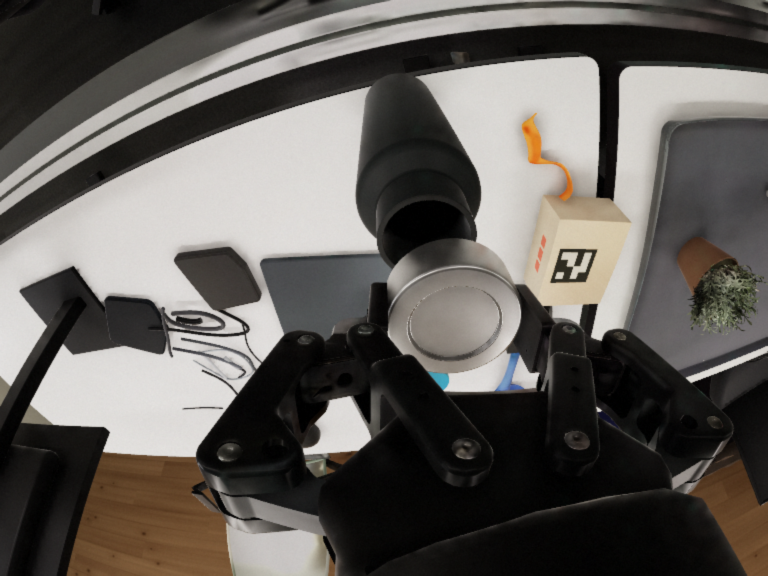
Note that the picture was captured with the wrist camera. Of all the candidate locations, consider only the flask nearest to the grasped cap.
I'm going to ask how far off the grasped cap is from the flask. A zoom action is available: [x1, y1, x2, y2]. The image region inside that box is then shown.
[320, 150, 580, 410]
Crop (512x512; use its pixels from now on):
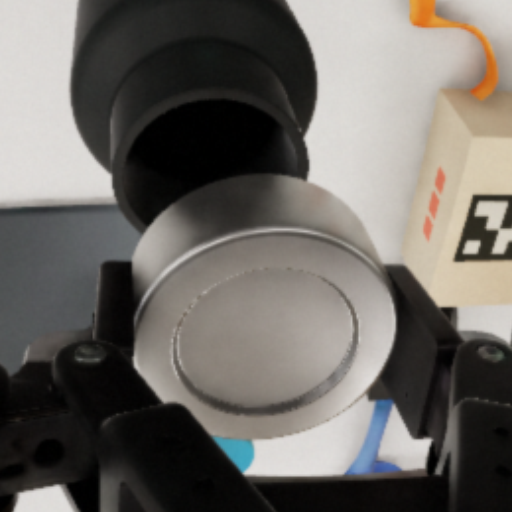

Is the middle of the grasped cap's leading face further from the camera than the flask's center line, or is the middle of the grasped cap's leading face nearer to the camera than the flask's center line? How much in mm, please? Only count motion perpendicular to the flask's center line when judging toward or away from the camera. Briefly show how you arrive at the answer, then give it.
Leading end at (253, 285), flask at (211, 177)
Gap along the axis ≈ 27.2 mm
Pushed straight on, it lands at (237, 212)
Its miss has a component of 40.1 px further from the camera
Scale that way ≈ 3.29 px/mm
Offset = 40.1 / 3.29 = 12.2 mm
Final answer: 12.2 mm further

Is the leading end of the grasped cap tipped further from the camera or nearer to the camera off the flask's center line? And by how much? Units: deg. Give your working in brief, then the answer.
If it were straight, the grasped cap would be seen about 43° from end-on
It's seen about 36° from end-on
Its back end leans 43 - 36 = 7° nearer to the camera, so its leading end points further from the camera
Final answer: 7° further
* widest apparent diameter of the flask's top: 199 px
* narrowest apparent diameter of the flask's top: 165 px
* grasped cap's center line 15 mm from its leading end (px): (262, 326)
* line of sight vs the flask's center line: 34°
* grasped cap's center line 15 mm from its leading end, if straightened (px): (262, 332)
